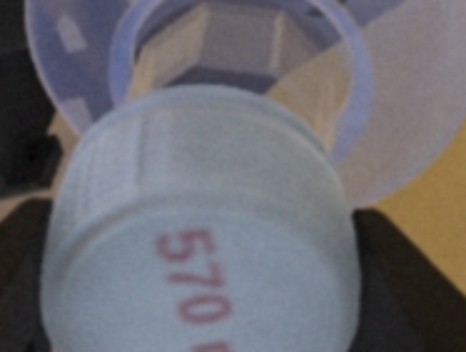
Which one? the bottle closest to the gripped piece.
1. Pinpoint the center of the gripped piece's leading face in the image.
(201, 197)
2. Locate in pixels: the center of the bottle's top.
(224, 151)
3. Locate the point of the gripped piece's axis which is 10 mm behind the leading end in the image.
(200, 258)
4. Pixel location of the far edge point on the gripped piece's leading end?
(181, 298)
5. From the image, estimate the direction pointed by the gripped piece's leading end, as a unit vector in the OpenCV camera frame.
[0.02, -0.46, 0.89]
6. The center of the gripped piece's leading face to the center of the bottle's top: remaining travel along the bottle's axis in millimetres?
10 mm
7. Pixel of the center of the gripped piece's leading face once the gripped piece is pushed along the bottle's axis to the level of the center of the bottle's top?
(210, 151)
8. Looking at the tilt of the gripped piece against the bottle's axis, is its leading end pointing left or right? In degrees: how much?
7° left
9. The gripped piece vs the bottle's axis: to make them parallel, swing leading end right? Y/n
yes
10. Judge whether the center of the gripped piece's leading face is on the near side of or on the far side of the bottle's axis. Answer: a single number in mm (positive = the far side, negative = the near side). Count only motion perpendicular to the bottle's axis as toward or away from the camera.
0
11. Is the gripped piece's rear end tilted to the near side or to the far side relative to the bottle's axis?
far side
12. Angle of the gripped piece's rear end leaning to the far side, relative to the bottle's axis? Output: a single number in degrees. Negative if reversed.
3
